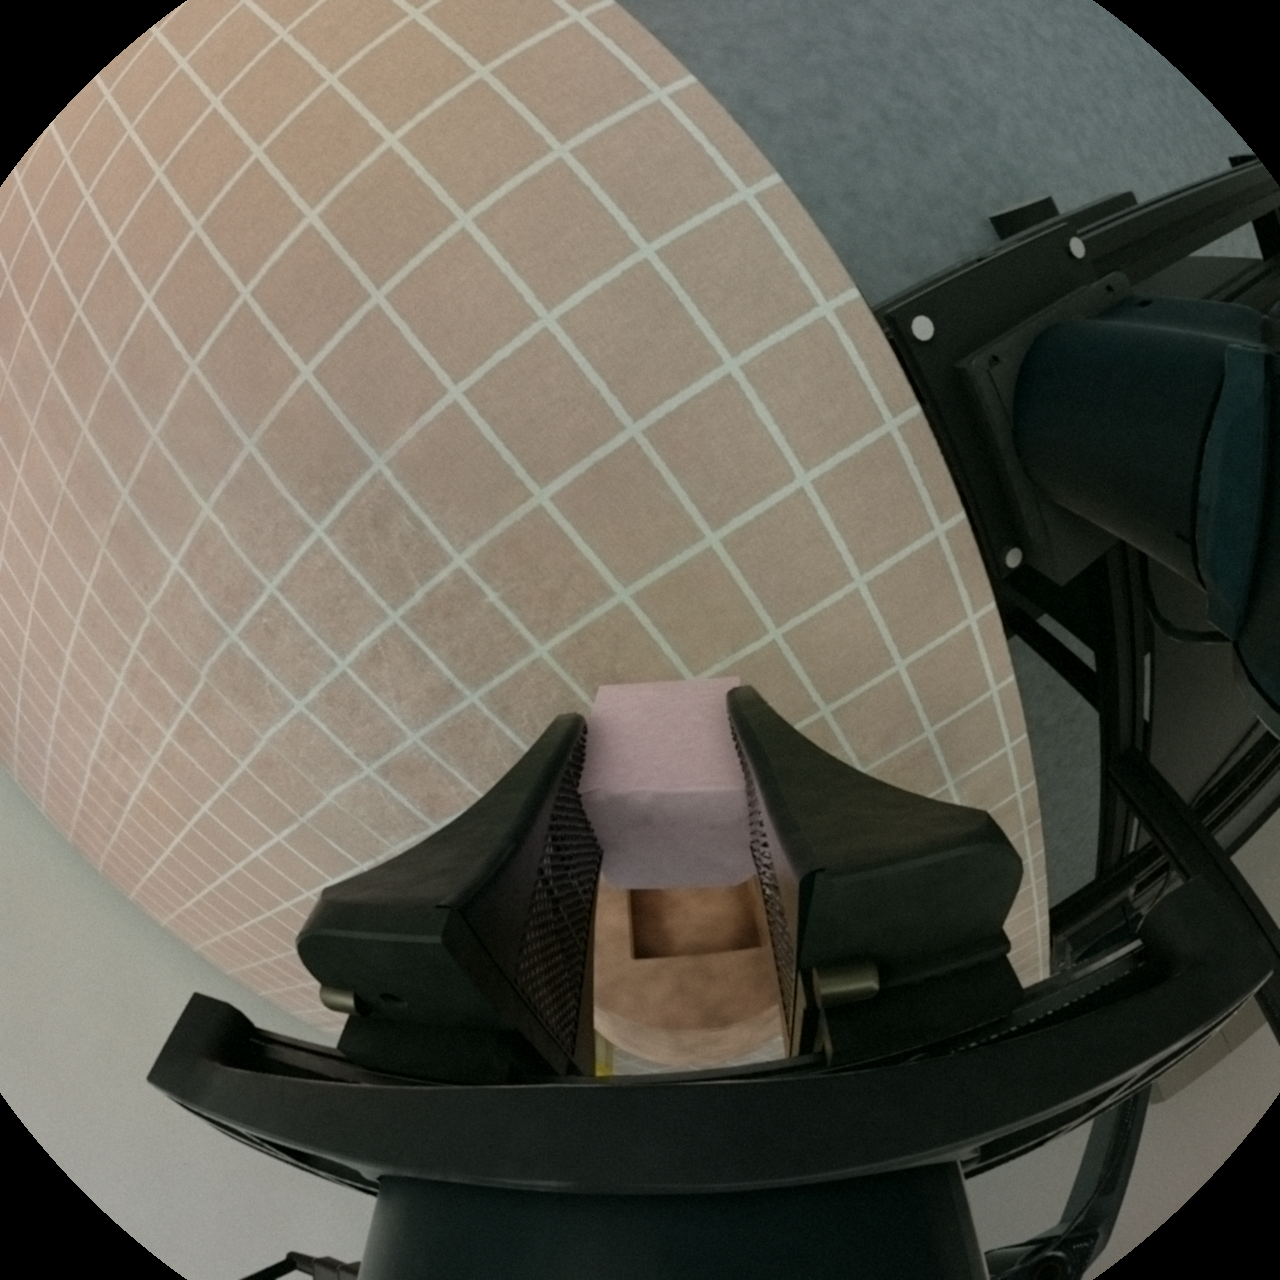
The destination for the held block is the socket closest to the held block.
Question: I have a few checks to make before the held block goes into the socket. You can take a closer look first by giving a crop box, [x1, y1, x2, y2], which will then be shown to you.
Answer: [540, 690, 890, 1040]
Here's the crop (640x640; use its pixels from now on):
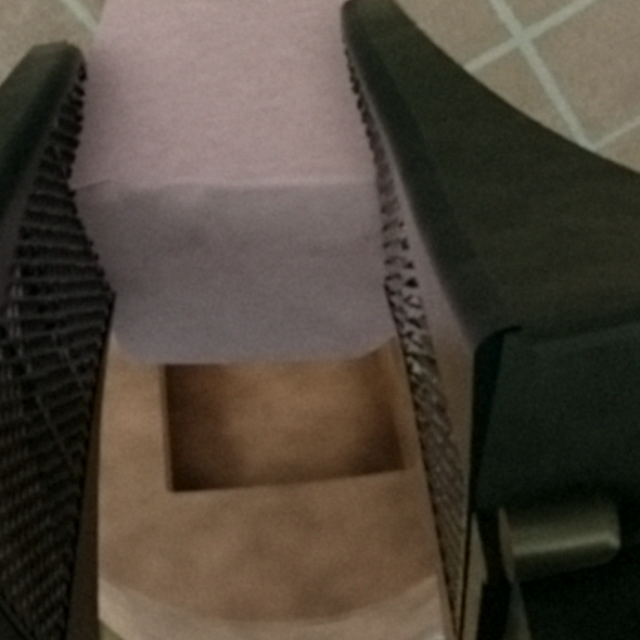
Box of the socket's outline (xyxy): [155, 274, 418, 494]
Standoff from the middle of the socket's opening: 29 mm
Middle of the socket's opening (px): [276, 379]
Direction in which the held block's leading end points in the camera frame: [0.20, 0.87, 0.45]
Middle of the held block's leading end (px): [267, 256]
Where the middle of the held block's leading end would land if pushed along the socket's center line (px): [274, 378]
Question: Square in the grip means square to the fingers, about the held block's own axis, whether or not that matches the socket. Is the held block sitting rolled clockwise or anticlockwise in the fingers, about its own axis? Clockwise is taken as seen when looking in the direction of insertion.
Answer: Clockwise
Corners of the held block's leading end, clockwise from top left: [158, 172], [397, 157], [402, 359], [113, 365]
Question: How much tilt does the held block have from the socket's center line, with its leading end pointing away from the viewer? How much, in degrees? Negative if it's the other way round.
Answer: -1
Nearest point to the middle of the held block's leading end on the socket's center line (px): [268, 257]
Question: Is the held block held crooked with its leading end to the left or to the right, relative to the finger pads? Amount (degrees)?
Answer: Right, 1°
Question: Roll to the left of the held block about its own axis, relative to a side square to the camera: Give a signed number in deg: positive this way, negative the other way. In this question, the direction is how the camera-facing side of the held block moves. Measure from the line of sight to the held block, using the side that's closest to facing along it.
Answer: 14
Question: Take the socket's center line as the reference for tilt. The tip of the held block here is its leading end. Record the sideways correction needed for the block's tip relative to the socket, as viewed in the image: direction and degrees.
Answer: Left, 6°
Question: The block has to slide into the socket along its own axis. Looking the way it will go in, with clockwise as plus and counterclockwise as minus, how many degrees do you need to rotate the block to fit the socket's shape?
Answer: -9°
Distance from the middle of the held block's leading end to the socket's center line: 0 mm
